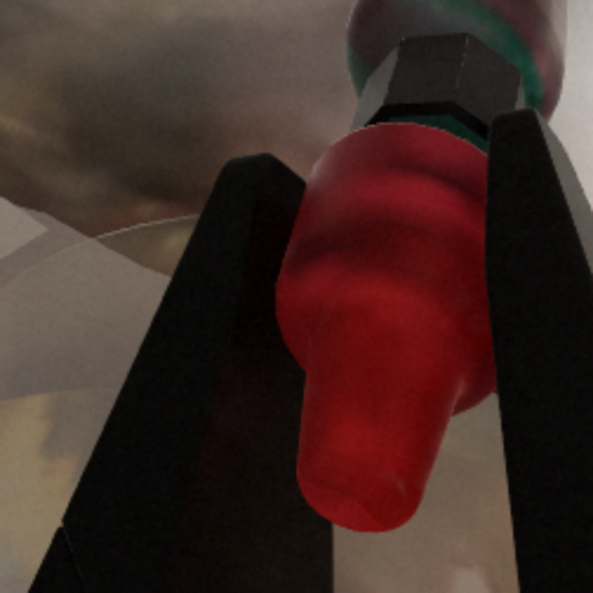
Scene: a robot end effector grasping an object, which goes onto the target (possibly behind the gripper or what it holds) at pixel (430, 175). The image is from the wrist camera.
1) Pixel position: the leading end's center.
(419, 212)

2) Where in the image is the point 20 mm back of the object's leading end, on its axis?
(376, 366)

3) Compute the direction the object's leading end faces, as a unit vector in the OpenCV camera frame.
[0.16, -0.54, 0.82]

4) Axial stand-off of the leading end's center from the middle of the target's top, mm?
4.0 mm

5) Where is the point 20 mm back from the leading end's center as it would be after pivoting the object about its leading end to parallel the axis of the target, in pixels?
(384, 358)

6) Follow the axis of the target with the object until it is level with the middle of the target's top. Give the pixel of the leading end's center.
(425, 188)

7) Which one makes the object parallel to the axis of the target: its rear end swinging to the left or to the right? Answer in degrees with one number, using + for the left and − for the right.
-1

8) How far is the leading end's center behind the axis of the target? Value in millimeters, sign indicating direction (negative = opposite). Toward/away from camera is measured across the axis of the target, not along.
+1.6

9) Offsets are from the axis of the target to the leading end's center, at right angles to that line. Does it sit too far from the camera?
Yes.

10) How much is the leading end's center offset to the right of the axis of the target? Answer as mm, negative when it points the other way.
-0.1

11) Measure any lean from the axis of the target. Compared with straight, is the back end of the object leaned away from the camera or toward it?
Away from the camera

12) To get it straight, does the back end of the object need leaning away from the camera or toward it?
Toward the camera

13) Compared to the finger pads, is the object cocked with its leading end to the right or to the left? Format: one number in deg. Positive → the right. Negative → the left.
-1
